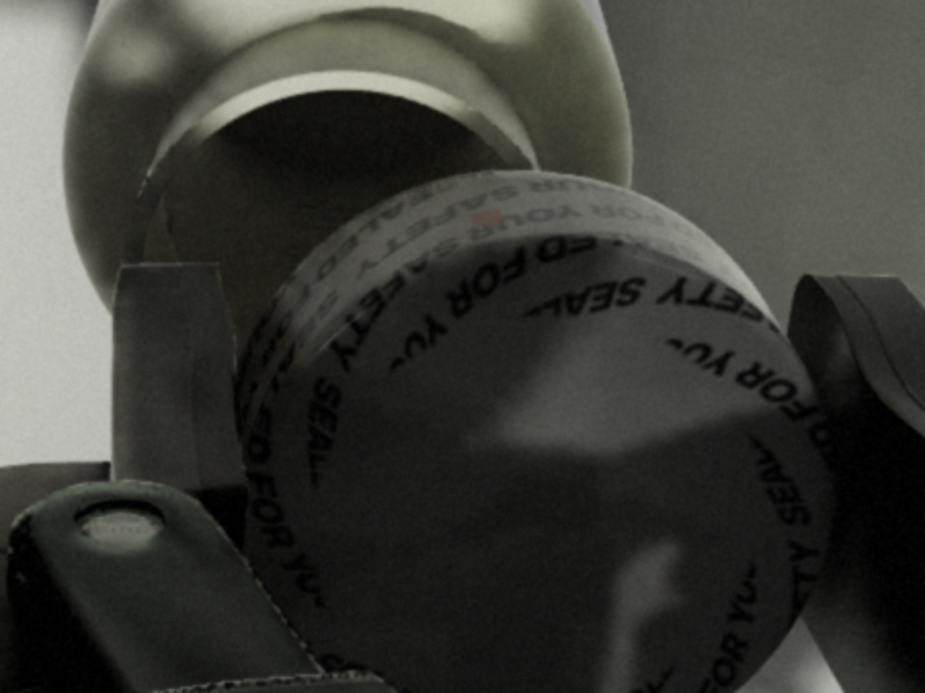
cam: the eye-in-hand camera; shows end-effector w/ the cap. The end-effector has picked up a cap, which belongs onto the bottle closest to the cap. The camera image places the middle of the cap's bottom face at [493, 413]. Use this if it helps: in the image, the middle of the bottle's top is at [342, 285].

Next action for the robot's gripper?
Tilt the cap's tail end 6° left, pivoting on its leading end. Move the cap 10 mm left and 7 mm towards the camera. Then push it straight on.
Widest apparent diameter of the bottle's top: 449 px
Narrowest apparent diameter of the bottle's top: 408 px
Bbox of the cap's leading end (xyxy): [237, 168, 751, 637]
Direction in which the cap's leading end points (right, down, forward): [-0.02, -0.42, 0.91]
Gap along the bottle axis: 8 mm
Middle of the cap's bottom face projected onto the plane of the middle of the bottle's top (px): [488, 367]
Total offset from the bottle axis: 13 mm
